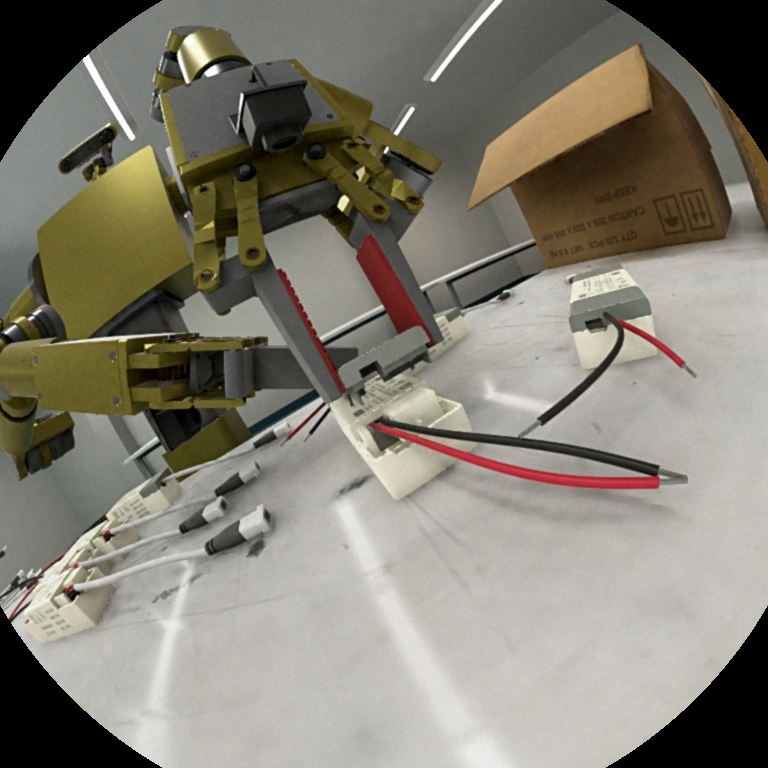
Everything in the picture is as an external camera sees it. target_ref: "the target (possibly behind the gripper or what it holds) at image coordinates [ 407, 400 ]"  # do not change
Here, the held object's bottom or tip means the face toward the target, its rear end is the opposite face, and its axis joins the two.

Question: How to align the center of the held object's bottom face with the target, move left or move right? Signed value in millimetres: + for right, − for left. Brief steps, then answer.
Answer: Bottom at (391, 386), target at (407, 400)
Gap along the axis ≈ 6.3 mm
Pushed straight on, it lands at (397, 398)
Its miss has a component of 8.4 px left
Scale that way ≈ 2.37 px/mm
Offset = 8.4 / 2.37 = 3.5 mm
So: 3.5
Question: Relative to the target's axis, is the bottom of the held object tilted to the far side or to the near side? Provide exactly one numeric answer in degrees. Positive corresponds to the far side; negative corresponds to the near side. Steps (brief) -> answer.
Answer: If it were straight, the held object would be seen about 75° from end-on
It's seen about 85° from end-on
Its rear end leans 85 - 75 = 10° to the far side, so its bottom points to the near side
So: -10
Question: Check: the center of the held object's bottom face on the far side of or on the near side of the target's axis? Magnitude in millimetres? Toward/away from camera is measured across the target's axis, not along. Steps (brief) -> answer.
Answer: Bottom at (391, 386), target at (407, 400)
Gap along the axis ≈ 6.3 mm
Pushed straight on, it lands at (397, 398)
Its miss has a component of 6.3 px to the far side
Scale that way ≈ 0.75 px/mm
Offset = 6.3 / 0.75 = 8.4 mm
So: 8.4 mm to the far side
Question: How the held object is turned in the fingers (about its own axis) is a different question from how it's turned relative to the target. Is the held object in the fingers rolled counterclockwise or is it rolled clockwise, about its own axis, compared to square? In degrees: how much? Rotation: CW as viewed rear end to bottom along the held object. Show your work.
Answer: Across its bottom, its midline runs from (356, 407) to (423, 366)
Square in the fingers, that would run from (356, 407) to (423, 366)
So it's rolled about 0°
So: 0°
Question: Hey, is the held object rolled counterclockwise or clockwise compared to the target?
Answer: counterclockwise
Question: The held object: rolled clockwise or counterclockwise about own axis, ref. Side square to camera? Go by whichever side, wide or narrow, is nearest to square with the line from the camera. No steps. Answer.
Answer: counterclockwise
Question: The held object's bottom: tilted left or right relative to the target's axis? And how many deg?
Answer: 3° right
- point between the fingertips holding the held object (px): (381, 368)
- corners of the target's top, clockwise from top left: (382, 410), (421, 386), (434, 390), (392, 416)
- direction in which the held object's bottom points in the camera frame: [0.49, 0.87, 0.07]
